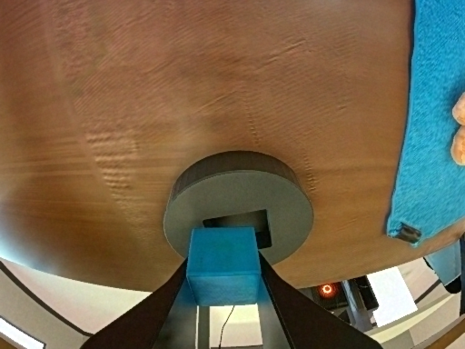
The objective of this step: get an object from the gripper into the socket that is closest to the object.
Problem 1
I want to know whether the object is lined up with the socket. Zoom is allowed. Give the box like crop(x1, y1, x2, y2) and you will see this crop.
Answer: crop(120, 160, 300, 340)
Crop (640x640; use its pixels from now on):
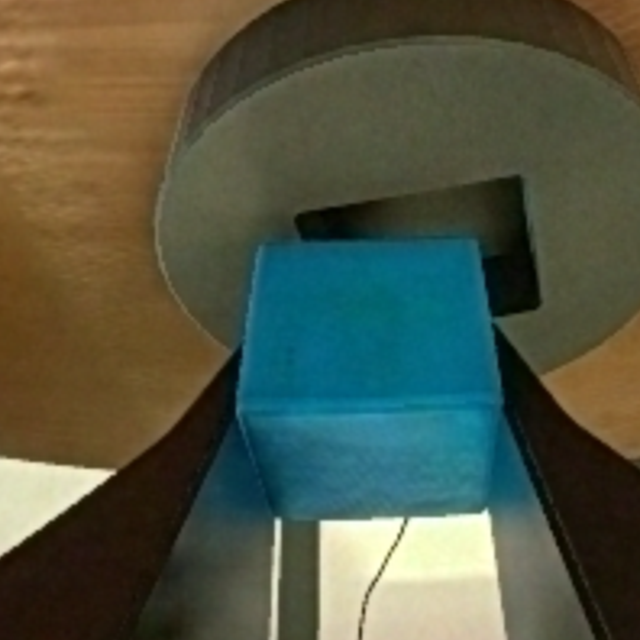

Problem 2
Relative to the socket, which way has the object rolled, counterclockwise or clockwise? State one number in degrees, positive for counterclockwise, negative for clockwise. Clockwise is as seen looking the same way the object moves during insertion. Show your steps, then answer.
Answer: Across its leading end, its midline runs from (270, 307) to (473, 301)
Matched to the socket, that would run from (274, 319) to (472, 289)
So it's rolled about 10° clockwise
So: -10

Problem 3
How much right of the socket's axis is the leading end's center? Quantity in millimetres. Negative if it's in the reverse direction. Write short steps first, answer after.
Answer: Leading end at (371, 306), socket at (427, 267)
Gap along the axis ≈ 9.0 mm
Pushed straight in, it lands at (370, 260)
Its miss has a component of 55.8 px left
Scale that way ≈ 6.44 px/mm
Offset = 55.8 / 6.44 = 8.7 mm
So: -8.7

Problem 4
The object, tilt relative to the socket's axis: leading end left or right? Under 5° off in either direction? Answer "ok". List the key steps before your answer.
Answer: Leading end at (371, 306)
20 mm back along its center line: (373, 417)
If it were straight, that would be at (374, 424)
The difference has a component of 0.4 px left
At about 7.75 px/mm, that's 0.4 / 7.75 = 0.1 mm
Its back end leans asin(0.1 / 20) = 0° that way
So: ok

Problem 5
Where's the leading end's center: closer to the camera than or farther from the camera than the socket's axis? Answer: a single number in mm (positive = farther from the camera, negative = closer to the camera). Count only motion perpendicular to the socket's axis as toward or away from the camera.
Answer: -2.3

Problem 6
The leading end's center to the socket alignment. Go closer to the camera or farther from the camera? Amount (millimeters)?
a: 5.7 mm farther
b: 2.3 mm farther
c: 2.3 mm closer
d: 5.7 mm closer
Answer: b

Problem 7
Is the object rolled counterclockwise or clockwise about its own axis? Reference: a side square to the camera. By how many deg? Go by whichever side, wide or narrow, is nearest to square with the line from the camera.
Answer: counterclockwise, 2°

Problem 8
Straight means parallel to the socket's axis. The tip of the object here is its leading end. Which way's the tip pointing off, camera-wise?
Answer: Away from the camera.

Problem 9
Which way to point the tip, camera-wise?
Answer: Toward the camera.
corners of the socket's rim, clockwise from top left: (290, 213), (526, 172), (543, 309), (345, 340)
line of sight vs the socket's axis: 50°
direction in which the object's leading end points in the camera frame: [-0.04, -0.48, 0.88]
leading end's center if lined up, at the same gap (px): (431, 312)
